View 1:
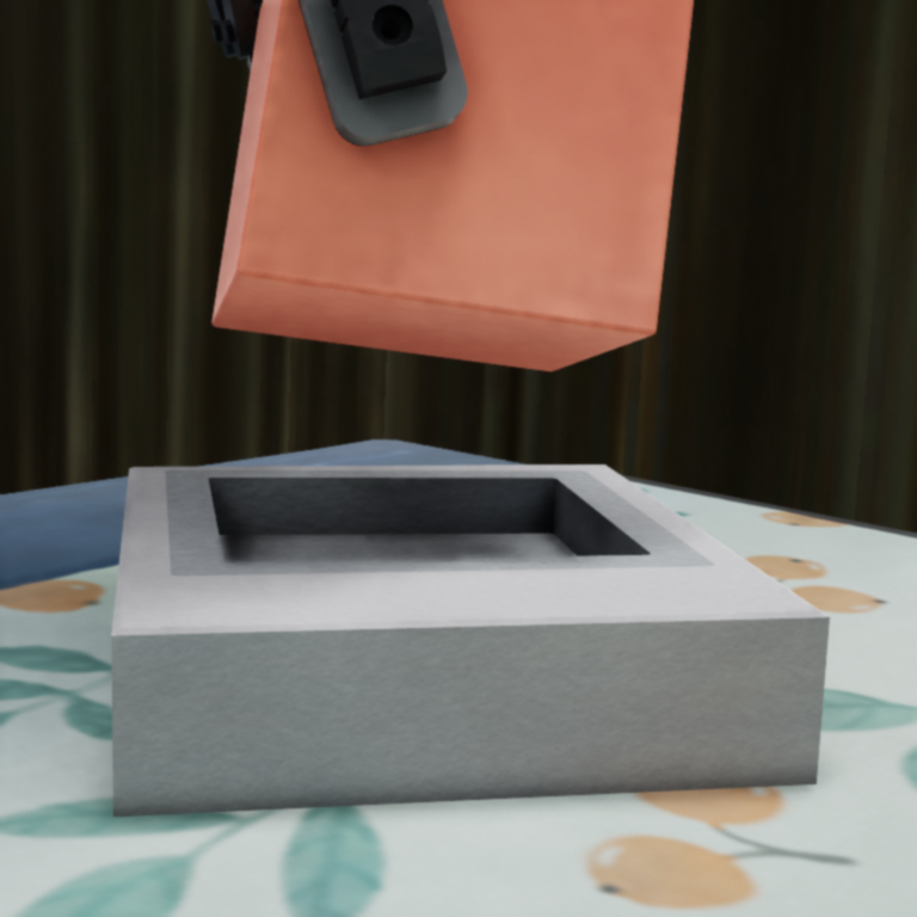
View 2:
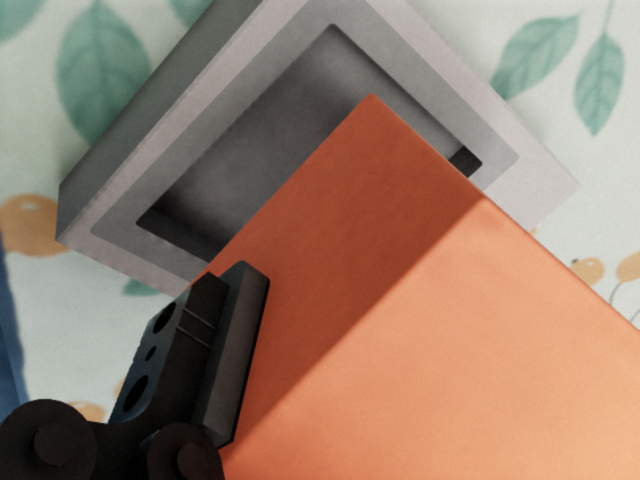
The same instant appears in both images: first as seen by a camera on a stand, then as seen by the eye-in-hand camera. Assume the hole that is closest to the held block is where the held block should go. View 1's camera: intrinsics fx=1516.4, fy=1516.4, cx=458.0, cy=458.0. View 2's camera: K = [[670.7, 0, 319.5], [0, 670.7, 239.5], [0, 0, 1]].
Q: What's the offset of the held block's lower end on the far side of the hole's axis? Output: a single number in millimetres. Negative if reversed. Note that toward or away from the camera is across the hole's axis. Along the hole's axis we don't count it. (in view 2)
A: 3.6
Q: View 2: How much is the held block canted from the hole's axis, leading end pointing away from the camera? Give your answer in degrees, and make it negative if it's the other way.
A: 15
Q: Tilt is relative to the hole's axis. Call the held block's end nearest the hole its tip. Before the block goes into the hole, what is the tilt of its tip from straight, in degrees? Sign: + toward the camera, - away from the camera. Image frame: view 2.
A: -15°
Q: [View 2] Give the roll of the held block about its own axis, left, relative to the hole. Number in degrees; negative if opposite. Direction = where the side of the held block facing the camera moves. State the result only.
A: 0
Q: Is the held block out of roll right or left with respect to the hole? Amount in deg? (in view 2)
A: 0°
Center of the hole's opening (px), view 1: [410, 512]
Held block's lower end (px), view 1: [414, 330]
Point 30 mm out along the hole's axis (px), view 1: [414, 358]
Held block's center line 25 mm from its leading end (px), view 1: [429, 199]
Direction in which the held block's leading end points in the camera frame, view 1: [-0.11, 0.99, -0.07]
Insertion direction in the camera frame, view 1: [-0.03, 0.98, 0.18]
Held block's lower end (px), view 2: [360, 281]
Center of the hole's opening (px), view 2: [317, 192]
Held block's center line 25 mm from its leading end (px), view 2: [386, 335]
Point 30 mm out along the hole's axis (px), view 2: [346, 258]
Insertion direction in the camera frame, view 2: [-0.25, -0.61, 0.75]
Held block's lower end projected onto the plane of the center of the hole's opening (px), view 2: [324, 200]
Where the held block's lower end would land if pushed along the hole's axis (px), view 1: [409, 516]
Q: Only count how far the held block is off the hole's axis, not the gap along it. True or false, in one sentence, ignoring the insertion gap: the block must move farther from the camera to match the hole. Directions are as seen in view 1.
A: True, it must move farther from the camera.
